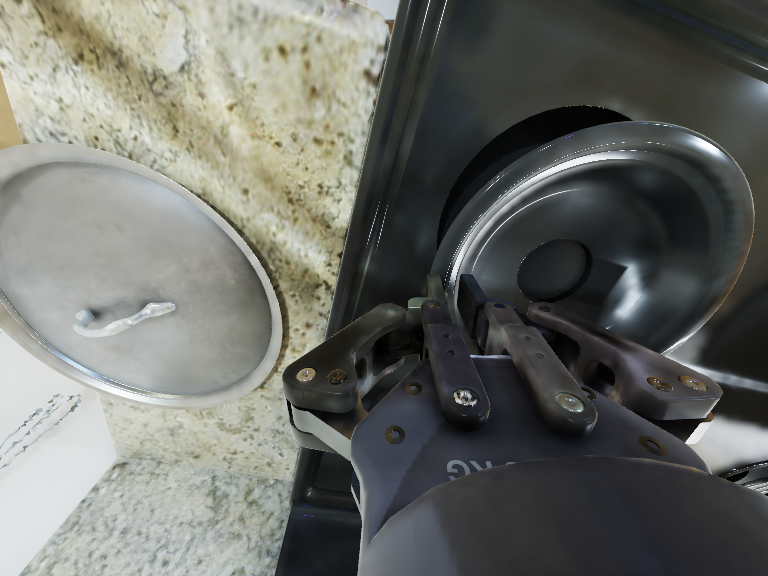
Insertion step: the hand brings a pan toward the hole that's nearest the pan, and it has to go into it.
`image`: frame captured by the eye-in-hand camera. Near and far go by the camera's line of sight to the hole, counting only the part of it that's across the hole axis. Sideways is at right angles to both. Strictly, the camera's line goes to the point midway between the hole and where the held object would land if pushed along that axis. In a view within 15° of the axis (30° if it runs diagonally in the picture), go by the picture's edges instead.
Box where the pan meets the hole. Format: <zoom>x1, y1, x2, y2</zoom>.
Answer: <zoom>290, 0, 710, 420</zoom>
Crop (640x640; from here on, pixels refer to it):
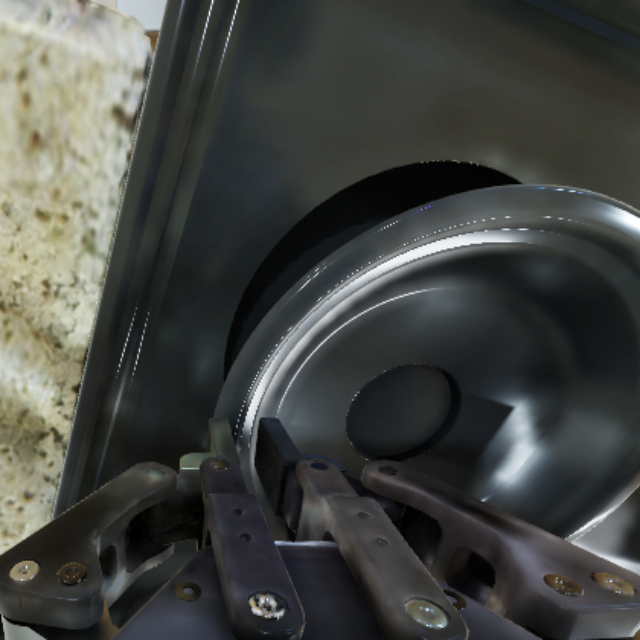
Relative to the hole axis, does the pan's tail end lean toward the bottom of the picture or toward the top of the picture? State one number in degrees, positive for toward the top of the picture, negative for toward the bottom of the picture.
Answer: 1
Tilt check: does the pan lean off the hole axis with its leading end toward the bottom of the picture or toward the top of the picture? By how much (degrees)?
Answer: down, 1°
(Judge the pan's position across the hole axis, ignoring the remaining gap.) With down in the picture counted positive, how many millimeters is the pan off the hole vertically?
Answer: 17.1 mm
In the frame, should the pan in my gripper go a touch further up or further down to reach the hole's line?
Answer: up
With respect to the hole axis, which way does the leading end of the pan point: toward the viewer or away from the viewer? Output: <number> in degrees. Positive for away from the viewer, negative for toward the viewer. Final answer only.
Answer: -1
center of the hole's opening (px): (387, 357)
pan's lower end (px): (396, 411)
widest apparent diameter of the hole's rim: 384 px
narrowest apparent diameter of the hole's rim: 288 px
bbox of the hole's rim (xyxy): [223, 160, 570, 492]
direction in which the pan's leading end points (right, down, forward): [-0.02, -0.47, 0.88]
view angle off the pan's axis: 39°
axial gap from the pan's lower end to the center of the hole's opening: 26.1 mm
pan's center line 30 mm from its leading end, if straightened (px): (434, 442)
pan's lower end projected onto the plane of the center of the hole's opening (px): (371, 390)
